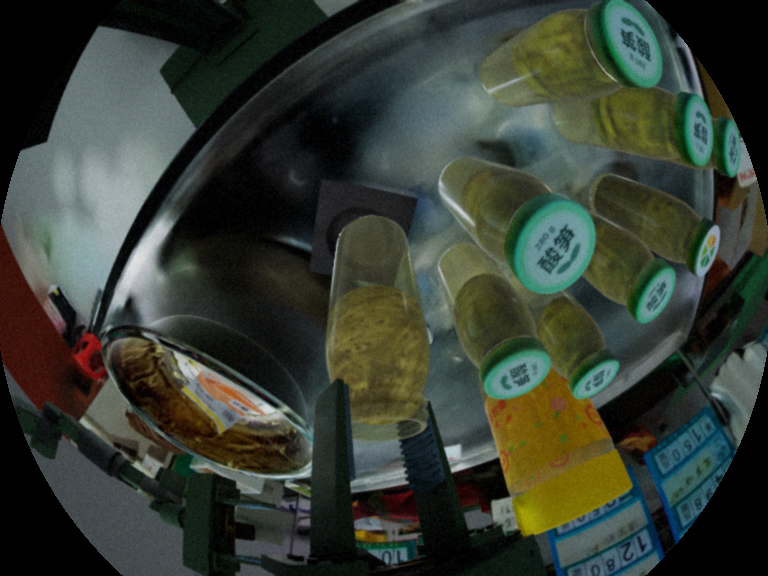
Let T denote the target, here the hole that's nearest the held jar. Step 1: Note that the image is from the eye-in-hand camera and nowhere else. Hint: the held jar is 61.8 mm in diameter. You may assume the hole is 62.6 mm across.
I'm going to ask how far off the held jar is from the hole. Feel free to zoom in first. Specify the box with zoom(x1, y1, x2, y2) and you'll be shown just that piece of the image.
zoom(220, 150, 530, 460)
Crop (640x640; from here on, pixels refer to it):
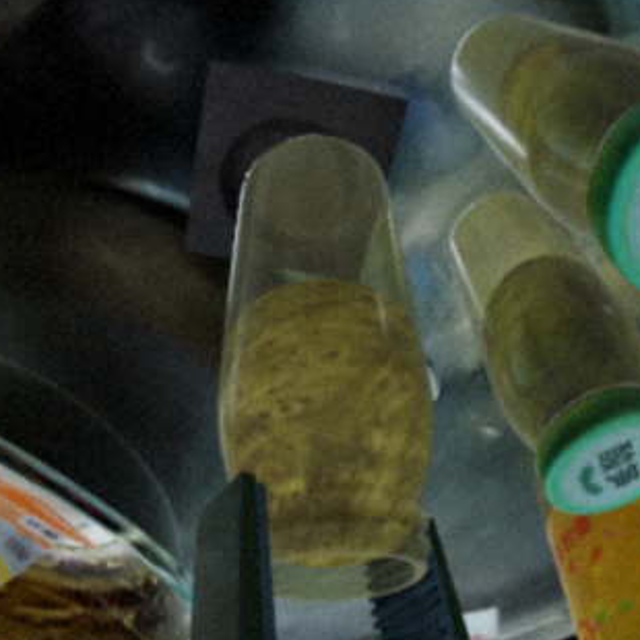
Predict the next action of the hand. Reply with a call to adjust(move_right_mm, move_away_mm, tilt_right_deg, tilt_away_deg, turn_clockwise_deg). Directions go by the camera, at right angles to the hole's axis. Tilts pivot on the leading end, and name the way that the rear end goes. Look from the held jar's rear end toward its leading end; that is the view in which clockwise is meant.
adjust(-12.2, 2.5, -5, -12, 0)
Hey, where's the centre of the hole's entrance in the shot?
(287, 184)
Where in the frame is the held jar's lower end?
(314, 193)
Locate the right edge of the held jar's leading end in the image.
(380, 199)
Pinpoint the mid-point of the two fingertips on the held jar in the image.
(321, 523)
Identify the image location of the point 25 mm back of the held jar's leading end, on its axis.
(316, 228)
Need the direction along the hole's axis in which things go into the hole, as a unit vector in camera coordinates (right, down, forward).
[-0.01, -0.51, 0.86]
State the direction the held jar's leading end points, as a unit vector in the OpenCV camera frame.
[-0.06, -0.68, 0.73]
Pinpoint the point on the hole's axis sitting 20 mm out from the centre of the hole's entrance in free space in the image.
(284, 200)
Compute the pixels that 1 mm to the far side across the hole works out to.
2.1
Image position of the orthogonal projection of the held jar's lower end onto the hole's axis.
(285, 194)
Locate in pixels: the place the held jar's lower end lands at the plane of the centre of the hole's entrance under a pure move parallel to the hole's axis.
(315, 182)
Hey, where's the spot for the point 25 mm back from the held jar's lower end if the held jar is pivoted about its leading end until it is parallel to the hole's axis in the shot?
(312, 216)
